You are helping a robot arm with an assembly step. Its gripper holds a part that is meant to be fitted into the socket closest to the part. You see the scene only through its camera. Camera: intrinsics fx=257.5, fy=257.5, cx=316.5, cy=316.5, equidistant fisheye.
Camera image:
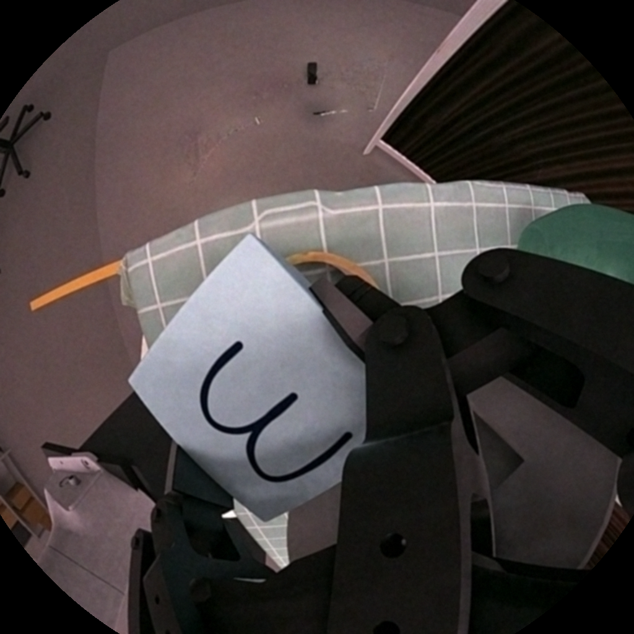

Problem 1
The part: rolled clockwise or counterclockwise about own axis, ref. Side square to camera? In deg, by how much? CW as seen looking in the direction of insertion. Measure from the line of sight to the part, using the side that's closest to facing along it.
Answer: Clockwise, 20°
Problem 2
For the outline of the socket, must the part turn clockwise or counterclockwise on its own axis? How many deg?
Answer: Clockwise, 1°
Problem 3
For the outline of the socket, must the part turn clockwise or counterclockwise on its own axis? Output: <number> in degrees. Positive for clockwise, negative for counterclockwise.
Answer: +1
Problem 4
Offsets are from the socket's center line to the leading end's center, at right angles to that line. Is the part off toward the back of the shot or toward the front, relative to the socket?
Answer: Toward the back
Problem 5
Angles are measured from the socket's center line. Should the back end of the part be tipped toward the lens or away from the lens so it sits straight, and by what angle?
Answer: Toward the lens, 12°
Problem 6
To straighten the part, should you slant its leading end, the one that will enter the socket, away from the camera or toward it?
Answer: away
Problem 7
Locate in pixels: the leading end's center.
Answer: [337, 432]
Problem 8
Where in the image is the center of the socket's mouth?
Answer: [411, 457]
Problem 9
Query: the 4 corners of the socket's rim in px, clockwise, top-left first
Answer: [339, 449], [431, 365], [530, 454], [369, 570]
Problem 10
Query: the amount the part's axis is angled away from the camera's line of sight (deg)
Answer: 69°
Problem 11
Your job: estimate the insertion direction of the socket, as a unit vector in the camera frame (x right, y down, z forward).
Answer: [0.73, 0.65, 0.22]
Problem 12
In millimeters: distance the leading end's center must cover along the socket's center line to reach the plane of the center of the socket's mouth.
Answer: 25.1 mm
